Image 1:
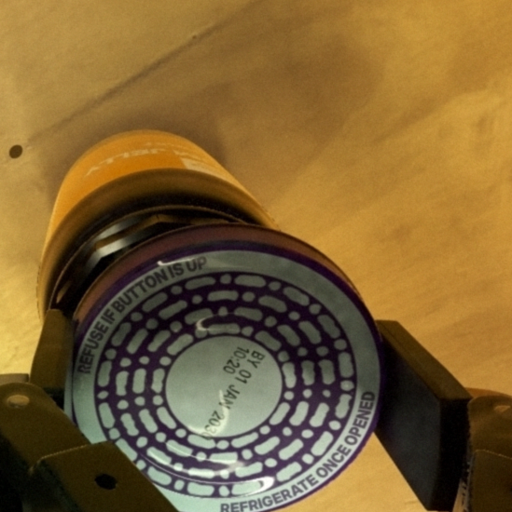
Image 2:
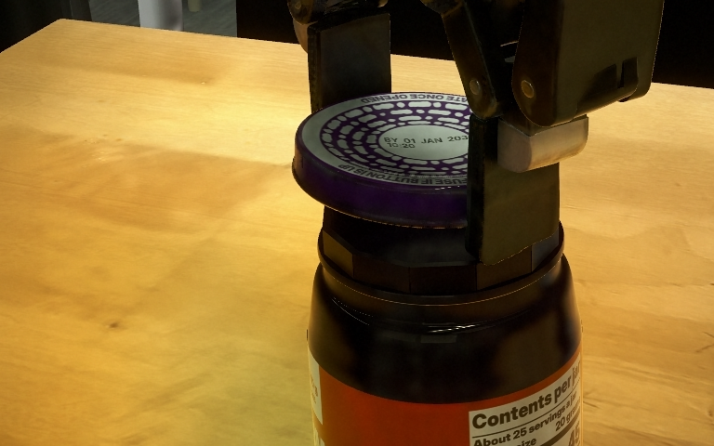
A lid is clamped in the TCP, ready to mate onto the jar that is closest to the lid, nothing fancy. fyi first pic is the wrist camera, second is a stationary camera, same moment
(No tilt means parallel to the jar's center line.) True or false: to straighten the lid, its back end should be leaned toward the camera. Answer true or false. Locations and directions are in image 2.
true
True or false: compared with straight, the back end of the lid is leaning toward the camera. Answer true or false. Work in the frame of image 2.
false
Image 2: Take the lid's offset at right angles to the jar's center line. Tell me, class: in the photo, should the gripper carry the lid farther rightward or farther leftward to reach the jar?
It should carry it farther rightward.
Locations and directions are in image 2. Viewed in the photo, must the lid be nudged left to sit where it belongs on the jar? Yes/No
No
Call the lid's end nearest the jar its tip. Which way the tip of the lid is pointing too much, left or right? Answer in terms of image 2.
It points too much to the left.
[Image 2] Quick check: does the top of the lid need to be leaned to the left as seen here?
Yes.
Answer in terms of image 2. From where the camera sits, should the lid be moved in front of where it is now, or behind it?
in front
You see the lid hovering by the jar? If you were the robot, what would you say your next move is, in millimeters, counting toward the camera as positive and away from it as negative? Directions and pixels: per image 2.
+6.4 mm
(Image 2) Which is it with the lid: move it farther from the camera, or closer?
Move it closer to the camera, 6.4 mm.
